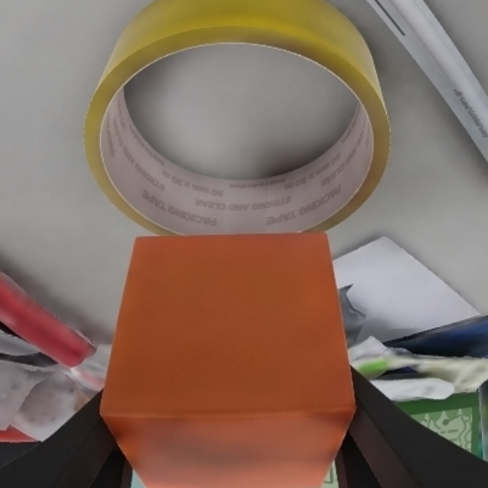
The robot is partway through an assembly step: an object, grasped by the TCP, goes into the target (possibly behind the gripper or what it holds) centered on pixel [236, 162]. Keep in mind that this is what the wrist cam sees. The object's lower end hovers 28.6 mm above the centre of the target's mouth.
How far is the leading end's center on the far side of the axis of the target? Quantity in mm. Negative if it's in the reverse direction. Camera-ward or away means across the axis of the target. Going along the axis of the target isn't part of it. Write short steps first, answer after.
Leading end at [233, 297], target at [236, 162]
Gap along the axis ≈ 28.6 mm
Pushed straight in, it lands at [237, 219]
Its miss has a component of 57.0 px farther from the camera
Scale that way ≈ 2.28 px/mm
Offset = 57.0 / 2.28 = 25.0 mm
So: 25.0

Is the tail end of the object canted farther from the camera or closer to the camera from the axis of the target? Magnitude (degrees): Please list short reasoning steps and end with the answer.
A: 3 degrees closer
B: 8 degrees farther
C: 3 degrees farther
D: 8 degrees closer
If it were straight, the object would be seen about 59° from end-on
It's seen about 51° from end-on
Its tail end leans 59 - 51 = 8° closer to the camera, so its leading end points farther from the camera
So: D
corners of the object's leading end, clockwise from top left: [134, 234], [327, 229], [308, 343], [160, 346]
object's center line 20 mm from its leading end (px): [233, 356]
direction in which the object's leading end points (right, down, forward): [0.00, -0.66, 0.76]
